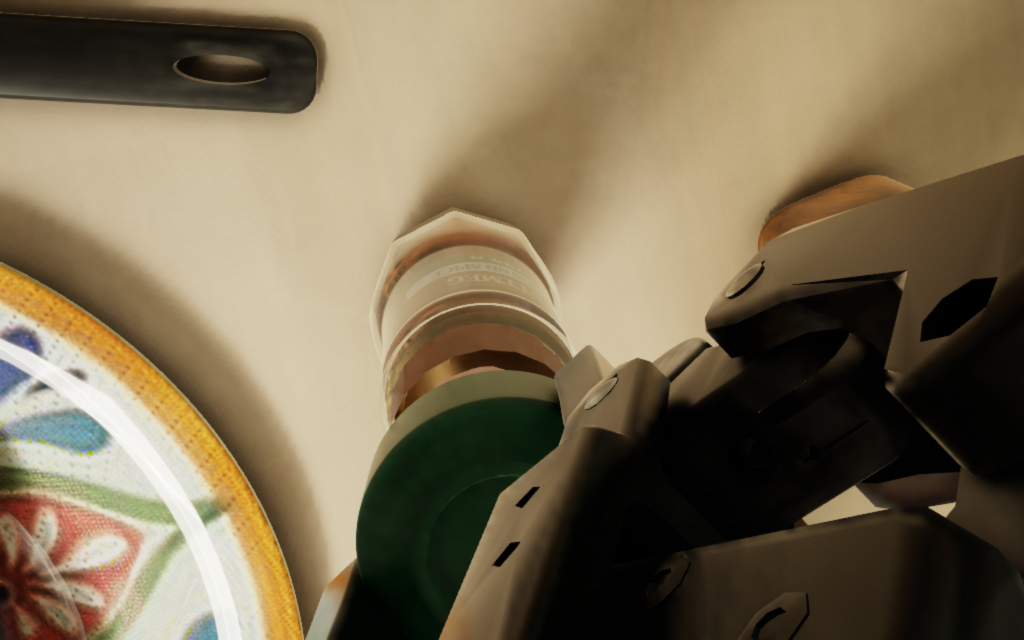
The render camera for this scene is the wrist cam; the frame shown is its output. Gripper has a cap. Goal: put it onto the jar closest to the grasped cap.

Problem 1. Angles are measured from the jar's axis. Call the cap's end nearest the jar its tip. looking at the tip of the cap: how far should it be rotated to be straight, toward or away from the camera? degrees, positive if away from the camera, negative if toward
-2°

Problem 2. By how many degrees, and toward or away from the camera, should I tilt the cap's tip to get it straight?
2 degrees, toward the camera.
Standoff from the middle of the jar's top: 33.0 mm
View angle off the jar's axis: 22 deg
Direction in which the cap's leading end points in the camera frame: [-0.06, -0.24, 0.97]

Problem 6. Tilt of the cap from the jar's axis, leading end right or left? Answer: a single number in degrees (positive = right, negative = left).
+1

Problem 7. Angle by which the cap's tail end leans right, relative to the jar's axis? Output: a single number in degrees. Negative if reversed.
-1
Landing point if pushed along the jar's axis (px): (486, 420)
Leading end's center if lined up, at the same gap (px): (503, 530)

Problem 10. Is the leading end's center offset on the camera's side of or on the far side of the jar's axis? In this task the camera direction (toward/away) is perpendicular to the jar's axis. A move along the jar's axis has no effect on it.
Camera's side
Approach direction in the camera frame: [-0.09, -0.28, 0.96]
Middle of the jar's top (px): (488, 447)
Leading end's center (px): (501, 499)
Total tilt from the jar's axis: 3 deg
